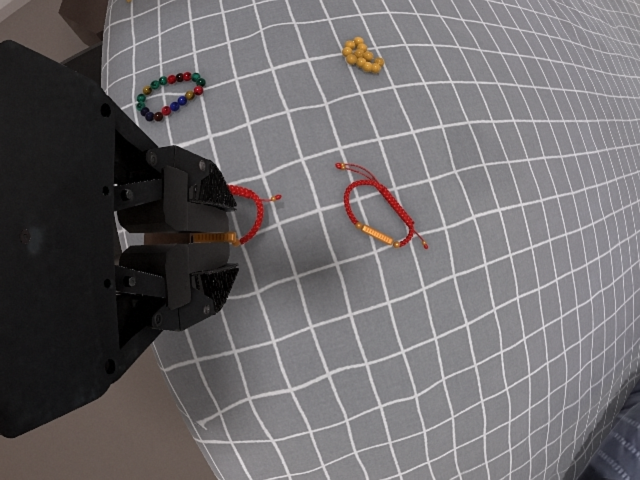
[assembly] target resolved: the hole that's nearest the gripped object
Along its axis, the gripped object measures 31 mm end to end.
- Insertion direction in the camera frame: [-0.99, 0.00, -0.12]
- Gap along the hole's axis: 1.5 mm
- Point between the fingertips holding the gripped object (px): (222, 237)
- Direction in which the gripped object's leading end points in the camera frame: [-1.00, 0.00, 0.07]
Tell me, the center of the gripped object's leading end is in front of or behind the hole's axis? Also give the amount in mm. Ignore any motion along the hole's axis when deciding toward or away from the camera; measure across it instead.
Unclear from this view: probably between 7.0 mm in front and 4.0 mm behind. I'd look again from closer, or from another side.
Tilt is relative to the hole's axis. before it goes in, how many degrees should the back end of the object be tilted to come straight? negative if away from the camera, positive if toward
-11°
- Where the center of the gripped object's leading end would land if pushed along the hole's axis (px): (192, 237)
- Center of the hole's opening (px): (192, 241)
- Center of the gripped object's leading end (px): (194, 237)
